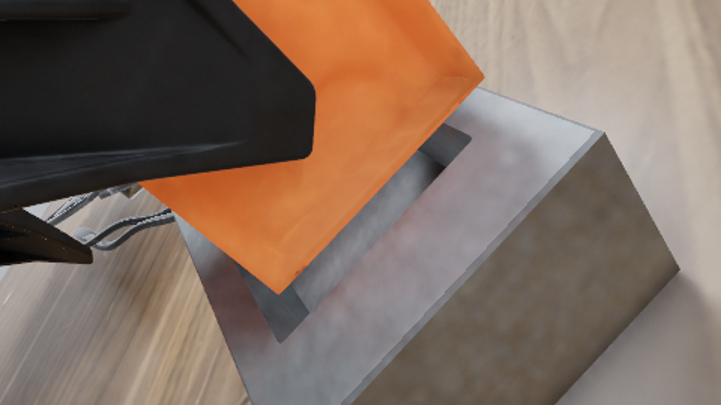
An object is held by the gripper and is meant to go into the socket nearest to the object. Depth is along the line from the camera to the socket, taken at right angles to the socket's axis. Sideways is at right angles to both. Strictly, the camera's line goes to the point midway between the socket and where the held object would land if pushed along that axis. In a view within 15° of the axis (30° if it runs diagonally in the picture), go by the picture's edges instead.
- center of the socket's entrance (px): (313, 180)
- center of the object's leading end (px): (323, 142)
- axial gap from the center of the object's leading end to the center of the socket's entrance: 9 mm
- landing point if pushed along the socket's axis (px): (344, 163)
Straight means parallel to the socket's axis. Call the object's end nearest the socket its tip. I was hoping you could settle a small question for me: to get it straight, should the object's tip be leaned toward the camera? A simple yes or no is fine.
No
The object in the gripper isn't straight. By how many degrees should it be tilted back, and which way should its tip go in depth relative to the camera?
6°, tip away from the camera
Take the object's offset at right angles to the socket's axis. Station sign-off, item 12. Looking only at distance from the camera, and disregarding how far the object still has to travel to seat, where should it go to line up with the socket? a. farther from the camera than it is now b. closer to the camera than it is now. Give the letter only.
a
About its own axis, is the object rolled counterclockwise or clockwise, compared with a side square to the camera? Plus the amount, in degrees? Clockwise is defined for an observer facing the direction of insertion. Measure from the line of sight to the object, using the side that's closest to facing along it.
counterclockwise, 5°
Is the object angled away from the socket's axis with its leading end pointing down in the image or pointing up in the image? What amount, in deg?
down, 1°
